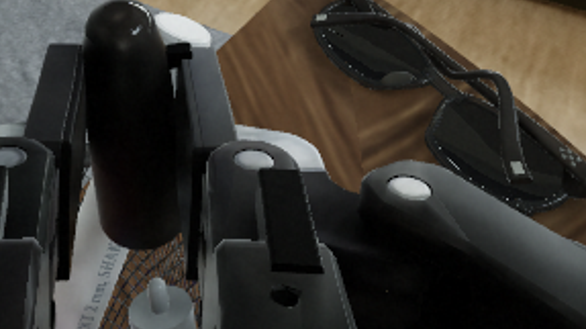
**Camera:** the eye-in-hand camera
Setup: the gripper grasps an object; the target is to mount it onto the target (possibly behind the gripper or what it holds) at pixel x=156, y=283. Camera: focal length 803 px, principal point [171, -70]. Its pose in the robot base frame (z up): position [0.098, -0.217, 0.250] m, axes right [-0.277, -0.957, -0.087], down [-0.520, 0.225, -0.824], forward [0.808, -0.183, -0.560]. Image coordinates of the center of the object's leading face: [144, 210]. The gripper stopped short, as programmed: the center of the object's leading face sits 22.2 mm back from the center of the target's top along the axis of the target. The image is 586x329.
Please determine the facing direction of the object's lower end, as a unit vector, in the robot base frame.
[0.00, 0.02, -1.00]
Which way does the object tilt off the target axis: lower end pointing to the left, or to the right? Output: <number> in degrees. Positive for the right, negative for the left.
-1
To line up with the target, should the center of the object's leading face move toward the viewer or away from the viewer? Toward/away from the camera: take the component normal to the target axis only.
Toward
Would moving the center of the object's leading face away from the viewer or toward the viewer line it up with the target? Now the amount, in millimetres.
Toward, 2.1 mm
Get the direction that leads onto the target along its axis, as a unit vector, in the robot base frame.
[0.00, 0.00, -1.00]
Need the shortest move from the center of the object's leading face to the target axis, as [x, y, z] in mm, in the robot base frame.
[-2.0, 0.3, 0.0]
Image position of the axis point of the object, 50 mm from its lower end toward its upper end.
[119, 23]
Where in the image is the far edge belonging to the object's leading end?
[138, 174]
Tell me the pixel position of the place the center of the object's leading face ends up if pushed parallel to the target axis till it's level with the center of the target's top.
[154, 274]
